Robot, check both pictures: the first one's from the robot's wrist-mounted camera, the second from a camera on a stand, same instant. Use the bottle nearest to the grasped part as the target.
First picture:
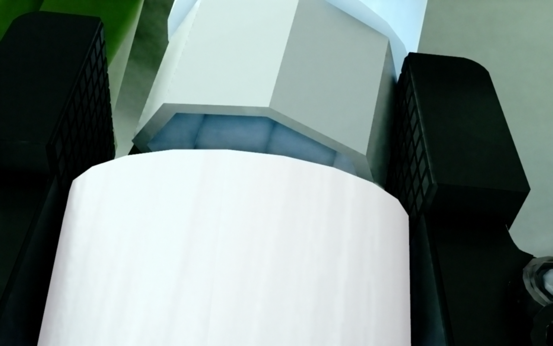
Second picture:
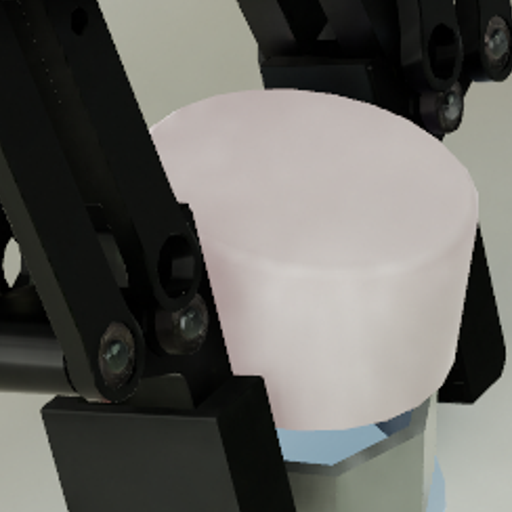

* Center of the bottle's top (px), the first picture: (256, 173)
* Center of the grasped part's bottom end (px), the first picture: (239, 220)
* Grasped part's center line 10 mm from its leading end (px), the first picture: (229, 333)
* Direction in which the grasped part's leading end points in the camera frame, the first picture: [0.06, -0.92, 0.39]
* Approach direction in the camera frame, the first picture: [0.23, -0.87, 0.44]
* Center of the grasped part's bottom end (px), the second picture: (285, 328)
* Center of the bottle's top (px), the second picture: (302, 381)
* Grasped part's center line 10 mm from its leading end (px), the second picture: (299, 233)
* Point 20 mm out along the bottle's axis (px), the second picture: (302, 206)
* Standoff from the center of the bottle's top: 5.7 mm
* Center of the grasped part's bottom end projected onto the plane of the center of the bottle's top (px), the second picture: (285, 377)
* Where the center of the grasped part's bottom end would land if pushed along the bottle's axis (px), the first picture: (254, 165)
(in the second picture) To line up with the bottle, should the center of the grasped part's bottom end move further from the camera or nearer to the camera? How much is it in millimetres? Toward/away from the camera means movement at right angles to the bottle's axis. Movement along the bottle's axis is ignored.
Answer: Nearer, 0.6 mm
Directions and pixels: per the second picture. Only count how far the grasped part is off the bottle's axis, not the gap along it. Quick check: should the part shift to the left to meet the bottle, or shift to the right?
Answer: It should shift to the right.
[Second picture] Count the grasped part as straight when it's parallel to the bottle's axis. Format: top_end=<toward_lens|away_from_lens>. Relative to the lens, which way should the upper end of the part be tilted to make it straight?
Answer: top_end=toward_lens
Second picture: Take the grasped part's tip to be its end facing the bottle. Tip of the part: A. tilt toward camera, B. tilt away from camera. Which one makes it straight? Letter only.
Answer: B
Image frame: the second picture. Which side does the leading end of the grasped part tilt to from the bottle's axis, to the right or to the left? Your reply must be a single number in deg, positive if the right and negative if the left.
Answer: -7
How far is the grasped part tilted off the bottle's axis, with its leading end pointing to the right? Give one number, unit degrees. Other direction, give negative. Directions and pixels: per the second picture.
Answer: -7
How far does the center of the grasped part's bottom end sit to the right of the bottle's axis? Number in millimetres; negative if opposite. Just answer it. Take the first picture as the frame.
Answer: -0.4
